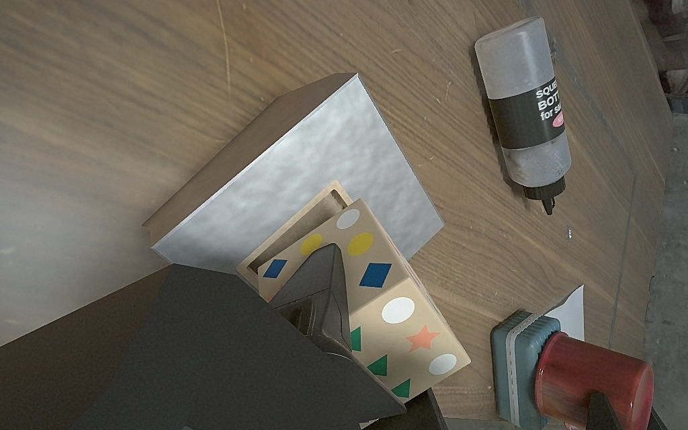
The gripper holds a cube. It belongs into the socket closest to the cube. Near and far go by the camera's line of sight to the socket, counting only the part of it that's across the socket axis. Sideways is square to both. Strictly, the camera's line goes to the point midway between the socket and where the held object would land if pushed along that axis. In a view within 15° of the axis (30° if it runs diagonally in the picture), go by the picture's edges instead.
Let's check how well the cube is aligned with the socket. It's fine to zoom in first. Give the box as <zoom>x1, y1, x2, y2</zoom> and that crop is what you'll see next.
<zoom>170, 110, 490, 430</zoom>
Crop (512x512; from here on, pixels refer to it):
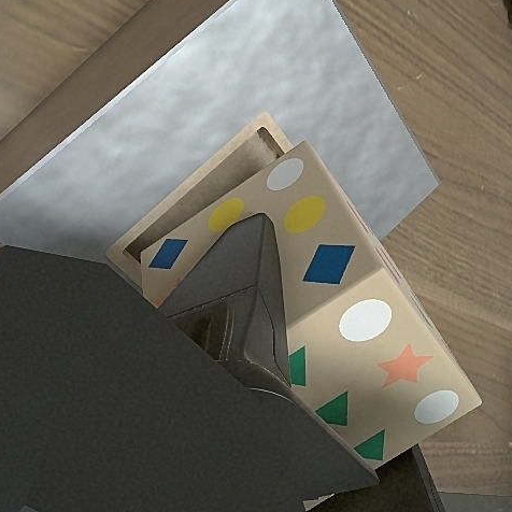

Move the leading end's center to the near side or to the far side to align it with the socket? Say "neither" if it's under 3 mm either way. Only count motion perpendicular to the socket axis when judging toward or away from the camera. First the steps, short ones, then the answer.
Leading end at x=274, y=256, socket at x=245, y=245
Gap along the axis ≈ 20.9 mm
Pushed straight in, it lands at x=247, y=229
Its miss has a component of 10.8 px to the near side
Scale that way ≈ 2.51 px/mm
Offset = 10.8 / 2.51 = 4.3 mm
Answer: far side

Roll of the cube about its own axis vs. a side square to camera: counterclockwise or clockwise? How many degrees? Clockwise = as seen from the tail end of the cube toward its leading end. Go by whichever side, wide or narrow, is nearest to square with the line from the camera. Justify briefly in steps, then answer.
Across its leading end, its midline runs from x=197, y=307 to x=353, y=204
Square to the camera, that would run from x=185, y=290 to x=361, y=223
So it's rolled about 16° counterclockwise
Answer: counterclockwise, 16 degrees

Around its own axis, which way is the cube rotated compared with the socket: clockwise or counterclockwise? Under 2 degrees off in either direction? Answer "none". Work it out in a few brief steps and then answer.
Across its leading end, its midline runs from x=197, y=307 to x=353, y=204
Matched to the socket, that would run from x=197, y=307 to x=353, y=204
So it's rolled about 0°
Answer: none

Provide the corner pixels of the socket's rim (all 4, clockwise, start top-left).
x=120, y=252, x=263, y=124, x=349, y=239, x=229, y=353

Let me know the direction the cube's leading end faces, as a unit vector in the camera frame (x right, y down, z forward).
[-0.23, -0.48, 0.84]
